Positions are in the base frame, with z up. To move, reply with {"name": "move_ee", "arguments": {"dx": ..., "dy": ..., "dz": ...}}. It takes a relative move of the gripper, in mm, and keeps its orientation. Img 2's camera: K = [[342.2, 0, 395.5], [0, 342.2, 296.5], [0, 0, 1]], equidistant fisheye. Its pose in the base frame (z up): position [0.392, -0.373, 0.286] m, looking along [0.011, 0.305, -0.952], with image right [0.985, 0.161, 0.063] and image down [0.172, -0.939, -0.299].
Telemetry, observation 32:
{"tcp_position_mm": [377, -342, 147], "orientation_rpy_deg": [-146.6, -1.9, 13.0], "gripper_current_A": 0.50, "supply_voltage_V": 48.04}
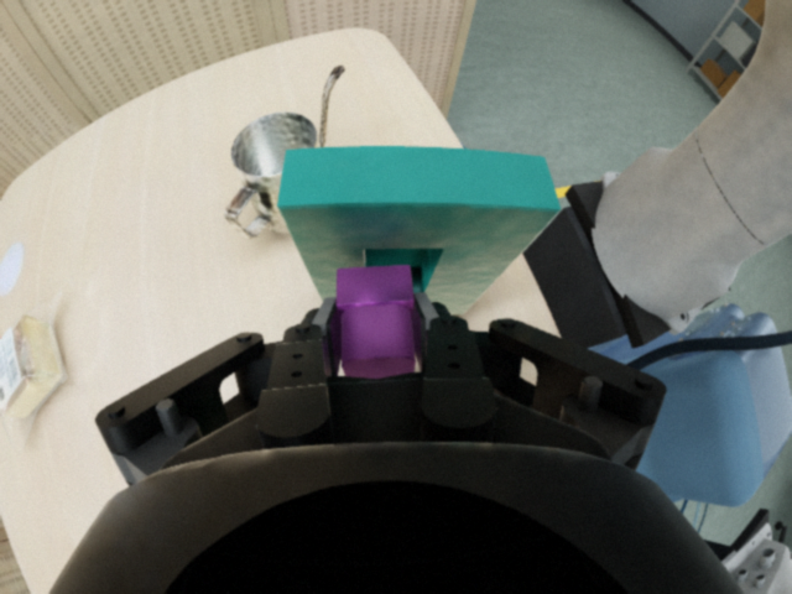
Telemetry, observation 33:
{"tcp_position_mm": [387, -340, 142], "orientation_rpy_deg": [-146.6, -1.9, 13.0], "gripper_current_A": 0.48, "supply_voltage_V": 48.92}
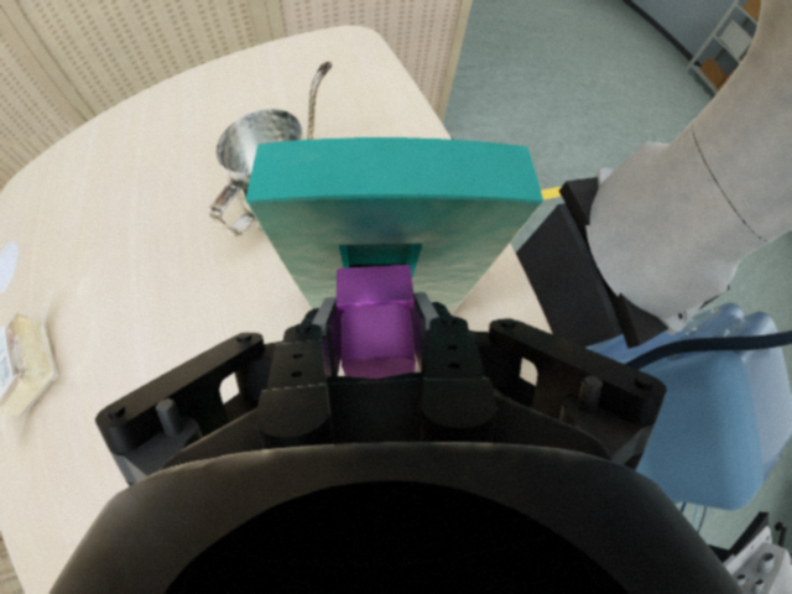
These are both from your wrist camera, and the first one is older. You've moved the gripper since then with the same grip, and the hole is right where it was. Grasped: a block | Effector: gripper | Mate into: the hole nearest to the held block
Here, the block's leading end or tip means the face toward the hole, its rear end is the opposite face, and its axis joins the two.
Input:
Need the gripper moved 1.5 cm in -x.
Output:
{"name": "move_ee", "arguments": {"dx": -15, "dy": 0, "dz": 0}}

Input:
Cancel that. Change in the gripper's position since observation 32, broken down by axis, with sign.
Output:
[10, 2, -5]
